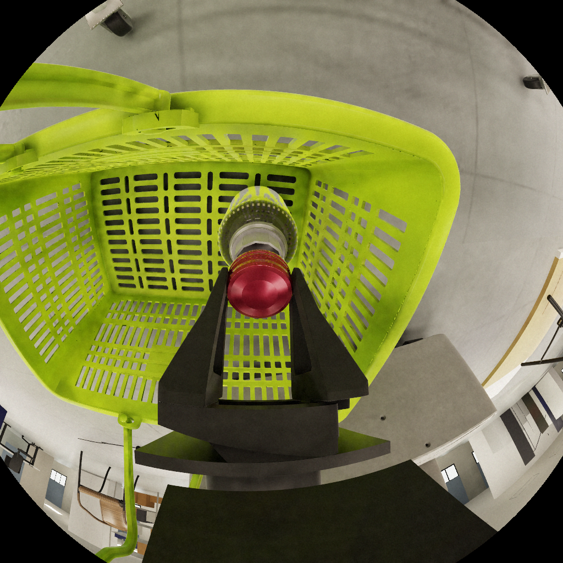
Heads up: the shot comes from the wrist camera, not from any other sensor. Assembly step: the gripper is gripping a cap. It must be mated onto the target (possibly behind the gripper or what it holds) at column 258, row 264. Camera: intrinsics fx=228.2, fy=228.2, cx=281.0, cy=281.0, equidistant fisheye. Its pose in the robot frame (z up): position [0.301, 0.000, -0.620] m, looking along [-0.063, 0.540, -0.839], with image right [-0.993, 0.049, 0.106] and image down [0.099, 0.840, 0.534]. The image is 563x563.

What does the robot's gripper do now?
Move the cap 4.6 mm nearer to the camera. Then slide it straight on.
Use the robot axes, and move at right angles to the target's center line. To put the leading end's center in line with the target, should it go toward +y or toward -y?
-y
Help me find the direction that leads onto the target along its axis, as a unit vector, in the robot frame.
[0.00, 0.00, -1.00]
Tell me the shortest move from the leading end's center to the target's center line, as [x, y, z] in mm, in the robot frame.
[-0.5, -4.5, 0.0]
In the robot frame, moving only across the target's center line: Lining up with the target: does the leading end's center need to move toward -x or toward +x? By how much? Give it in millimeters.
0.5 mm -x
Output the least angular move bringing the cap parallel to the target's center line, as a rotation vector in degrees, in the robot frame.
[0, 0, 0]
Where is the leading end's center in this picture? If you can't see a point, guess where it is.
[259, 276]
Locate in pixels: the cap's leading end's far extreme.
[260, 301]
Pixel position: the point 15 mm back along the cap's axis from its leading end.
[259, 290]
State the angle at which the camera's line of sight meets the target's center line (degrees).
28
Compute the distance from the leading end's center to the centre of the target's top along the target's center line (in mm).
7.1
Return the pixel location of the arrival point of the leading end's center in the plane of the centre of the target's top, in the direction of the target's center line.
[258, 271]
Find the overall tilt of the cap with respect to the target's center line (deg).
0
